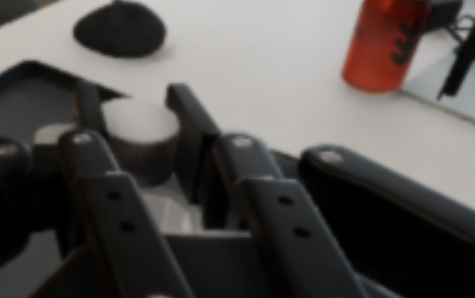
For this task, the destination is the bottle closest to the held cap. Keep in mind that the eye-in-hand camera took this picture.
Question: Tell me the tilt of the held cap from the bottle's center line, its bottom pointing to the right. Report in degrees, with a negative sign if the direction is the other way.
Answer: -1
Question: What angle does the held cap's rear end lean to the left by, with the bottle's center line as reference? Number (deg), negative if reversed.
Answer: -1
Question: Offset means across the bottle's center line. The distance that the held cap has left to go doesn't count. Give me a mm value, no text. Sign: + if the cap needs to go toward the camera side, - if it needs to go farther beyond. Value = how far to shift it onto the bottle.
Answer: 11.8
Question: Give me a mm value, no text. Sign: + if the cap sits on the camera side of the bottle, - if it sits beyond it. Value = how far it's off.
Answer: -11.8
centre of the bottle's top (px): x=156, y=217
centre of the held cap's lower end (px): x=130, y=161
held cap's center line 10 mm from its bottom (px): x=134, y=135
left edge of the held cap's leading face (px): x=87, y=153
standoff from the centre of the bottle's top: 10.3 mm
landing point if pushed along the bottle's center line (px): x=127, y=186
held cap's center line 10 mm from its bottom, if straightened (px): x=134, y=135
